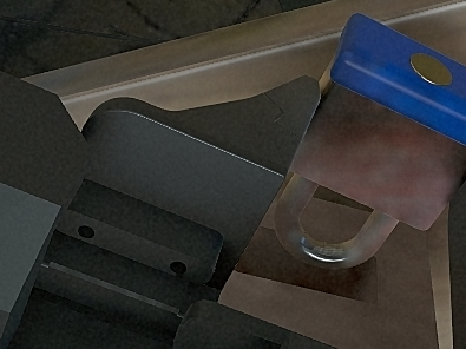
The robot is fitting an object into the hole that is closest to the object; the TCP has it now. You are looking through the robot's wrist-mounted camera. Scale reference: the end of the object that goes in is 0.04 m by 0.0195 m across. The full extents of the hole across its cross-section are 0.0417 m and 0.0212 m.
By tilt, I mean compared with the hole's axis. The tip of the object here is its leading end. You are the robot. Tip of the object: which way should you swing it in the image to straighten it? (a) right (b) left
a
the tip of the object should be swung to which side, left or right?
right
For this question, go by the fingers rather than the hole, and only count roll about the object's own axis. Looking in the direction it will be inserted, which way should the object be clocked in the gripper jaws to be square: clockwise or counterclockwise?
Counterclockwise
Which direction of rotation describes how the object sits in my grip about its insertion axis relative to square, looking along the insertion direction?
Clockwise
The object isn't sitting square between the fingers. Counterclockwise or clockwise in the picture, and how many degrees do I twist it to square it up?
Counterclockwise, 2°
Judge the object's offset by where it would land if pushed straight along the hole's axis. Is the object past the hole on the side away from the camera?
No
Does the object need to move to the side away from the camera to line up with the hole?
Yes
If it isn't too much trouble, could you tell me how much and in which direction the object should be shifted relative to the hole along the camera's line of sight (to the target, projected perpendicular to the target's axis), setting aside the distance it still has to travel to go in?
4.9 mm away from the camera
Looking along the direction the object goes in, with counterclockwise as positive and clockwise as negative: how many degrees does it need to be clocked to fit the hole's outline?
5°
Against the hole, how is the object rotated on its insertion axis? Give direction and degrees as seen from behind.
Clockwise 5°
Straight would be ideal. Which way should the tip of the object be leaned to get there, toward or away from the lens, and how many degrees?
Toward the lens, 5°
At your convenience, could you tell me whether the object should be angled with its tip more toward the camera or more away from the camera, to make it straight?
Toward
